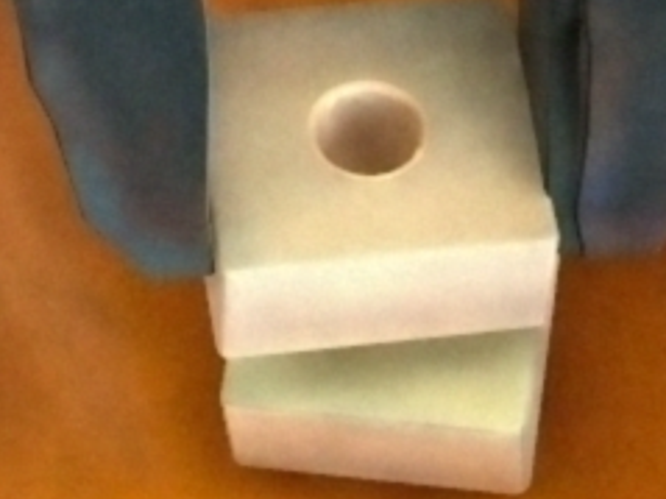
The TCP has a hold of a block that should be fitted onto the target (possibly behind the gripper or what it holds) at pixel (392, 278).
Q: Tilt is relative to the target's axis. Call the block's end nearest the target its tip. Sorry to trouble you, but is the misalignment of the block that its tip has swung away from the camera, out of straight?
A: No

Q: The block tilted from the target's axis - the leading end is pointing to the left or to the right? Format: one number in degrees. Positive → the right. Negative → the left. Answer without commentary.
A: -7

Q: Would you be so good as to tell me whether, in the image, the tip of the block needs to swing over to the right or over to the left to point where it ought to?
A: It needs to swing 7° over to the right.

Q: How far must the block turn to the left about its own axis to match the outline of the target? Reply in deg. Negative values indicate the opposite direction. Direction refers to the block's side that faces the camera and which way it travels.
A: 17

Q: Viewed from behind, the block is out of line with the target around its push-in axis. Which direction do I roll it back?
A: Clockwise

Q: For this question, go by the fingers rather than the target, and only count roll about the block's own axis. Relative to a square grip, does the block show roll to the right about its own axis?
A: yes

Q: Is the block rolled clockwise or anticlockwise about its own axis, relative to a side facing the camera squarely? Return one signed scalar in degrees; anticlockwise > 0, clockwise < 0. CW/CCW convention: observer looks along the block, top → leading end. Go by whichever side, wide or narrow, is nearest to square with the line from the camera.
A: 13

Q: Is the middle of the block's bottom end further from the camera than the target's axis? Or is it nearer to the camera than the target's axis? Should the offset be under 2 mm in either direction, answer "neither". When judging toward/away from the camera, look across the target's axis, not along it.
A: further

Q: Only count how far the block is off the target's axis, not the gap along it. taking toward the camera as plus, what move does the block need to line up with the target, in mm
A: +3.7 mm

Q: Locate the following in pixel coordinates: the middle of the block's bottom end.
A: (359, 216)

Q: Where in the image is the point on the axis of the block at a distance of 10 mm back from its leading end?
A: (364, 155)

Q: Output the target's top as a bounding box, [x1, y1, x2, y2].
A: [215, 123, 564, 438]

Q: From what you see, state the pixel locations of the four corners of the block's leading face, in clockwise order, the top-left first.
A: (176, 107), (494, 76), (548, 328), (217, 363)

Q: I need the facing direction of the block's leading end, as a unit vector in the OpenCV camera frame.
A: [-0.06, 0.56, 0.83]

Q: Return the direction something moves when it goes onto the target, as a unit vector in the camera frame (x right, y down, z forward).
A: [0.04, 0.42, 0.91]

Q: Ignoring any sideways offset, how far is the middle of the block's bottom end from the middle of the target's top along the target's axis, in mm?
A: 6.6 mm

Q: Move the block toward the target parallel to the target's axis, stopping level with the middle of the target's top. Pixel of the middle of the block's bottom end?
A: (363, 246)

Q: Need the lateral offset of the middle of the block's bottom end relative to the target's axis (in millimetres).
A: 4.4
